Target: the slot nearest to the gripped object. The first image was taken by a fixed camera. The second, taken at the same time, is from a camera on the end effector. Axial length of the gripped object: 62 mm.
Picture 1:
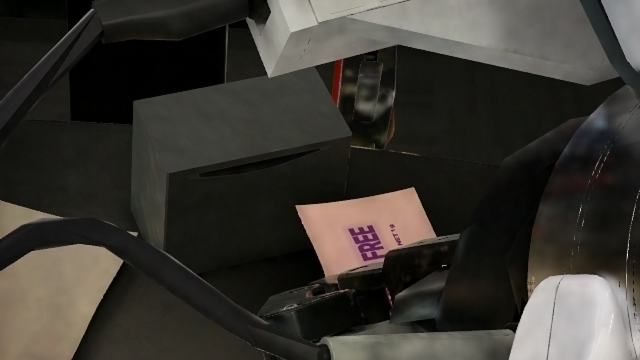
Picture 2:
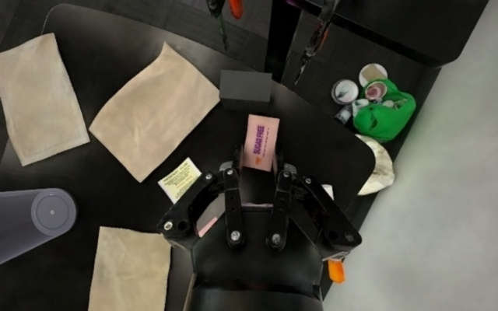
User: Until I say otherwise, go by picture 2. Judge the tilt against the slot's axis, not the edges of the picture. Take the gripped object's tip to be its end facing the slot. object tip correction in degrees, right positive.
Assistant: -4
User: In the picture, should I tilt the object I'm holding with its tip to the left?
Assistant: Yes
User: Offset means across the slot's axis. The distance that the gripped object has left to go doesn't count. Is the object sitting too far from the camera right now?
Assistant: Yes
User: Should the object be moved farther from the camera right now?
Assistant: No
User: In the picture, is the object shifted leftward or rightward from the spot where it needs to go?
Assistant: It's shifted rightward.
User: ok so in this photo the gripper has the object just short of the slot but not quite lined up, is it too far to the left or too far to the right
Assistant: too far to the right
